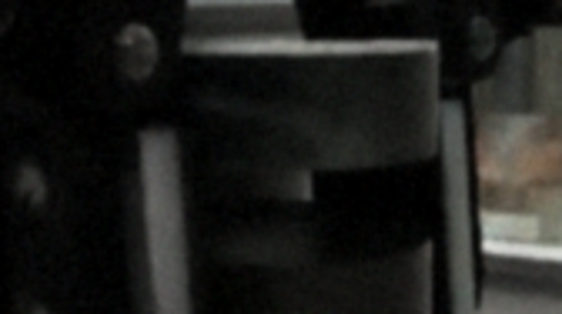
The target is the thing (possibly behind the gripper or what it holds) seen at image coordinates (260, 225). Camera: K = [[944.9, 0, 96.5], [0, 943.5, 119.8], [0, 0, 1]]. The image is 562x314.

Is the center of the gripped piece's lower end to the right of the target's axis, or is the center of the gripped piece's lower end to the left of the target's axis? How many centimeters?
Right, 0.02 cm
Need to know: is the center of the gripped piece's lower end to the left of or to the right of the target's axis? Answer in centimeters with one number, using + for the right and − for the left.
0.02
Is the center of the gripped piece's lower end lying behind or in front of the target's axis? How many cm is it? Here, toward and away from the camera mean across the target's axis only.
Behind, 0.05 cm
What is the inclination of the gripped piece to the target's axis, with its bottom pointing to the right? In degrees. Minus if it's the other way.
0
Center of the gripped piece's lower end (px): (262, 147)
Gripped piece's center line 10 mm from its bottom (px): (262, 66)
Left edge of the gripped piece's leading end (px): (98, 146)
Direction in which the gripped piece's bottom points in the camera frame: [0.01, 1.00, 0.08]
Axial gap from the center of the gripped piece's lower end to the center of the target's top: 0.97 cm
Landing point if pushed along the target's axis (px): (262, 225)
